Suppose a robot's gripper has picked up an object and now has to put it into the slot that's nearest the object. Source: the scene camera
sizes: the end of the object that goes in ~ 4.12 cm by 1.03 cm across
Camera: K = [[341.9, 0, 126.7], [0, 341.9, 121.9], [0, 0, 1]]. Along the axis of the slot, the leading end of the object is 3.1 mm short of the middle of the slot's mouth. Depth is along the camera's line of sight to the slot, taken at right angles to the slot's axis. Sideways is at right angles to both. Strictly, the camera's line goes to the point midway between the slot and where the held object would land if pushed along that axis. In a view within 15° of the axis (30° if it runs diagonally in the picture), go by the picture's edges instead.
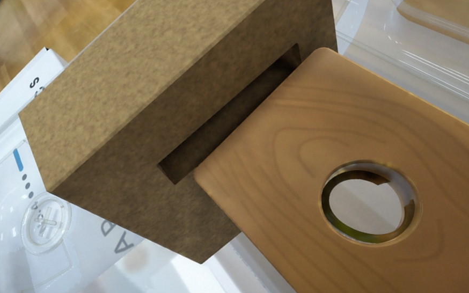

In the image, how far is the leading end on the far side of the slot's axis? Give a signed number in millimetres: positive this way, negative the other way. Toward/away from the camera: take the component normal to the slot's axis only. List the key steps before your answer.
Leading end at [251, 117], slot at [231, 119]
Gap along the axis ≈ 3.1 mm
Pushed straight in, it lands at [242, 110]
Its miss has a component of 1.9 px further from the camera
Scale that way ≈ 2.28 px/mm
Offset = 1.9 / 2.28 = 0.8 mm
So: 0.8
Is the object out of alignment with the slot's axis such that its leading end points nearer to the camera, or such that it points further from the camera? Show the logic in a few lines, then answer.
If it were straight, the object would be seen about 59° from end-on
It's seen about 68° from end-on
Its rear end leans 68 - 59 = 9° further from the camera, so its leading end points nearer to the camera
So: Nearer
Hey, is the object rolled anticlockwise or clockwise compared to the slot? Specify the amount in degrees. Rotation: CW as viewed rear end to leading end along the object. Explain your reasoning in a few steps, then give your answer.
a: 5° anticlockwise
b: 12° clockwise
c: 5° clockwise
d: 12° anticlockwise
Across its leading end, its midline runs from [191, 177] to [314, 53]
Matched to the slot, that would run from [189, 175] to [314, 57]
So it's rolled about 5° anticlockwise
So: a
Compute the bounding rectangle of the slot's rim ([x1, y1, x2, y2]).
[153, 41, 305, 185]
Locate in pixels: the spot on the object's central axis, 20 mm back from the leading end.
[324, 177]
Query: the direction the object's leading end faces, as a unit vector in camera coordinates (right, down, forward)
[-0.54, -0.61, 0.59]
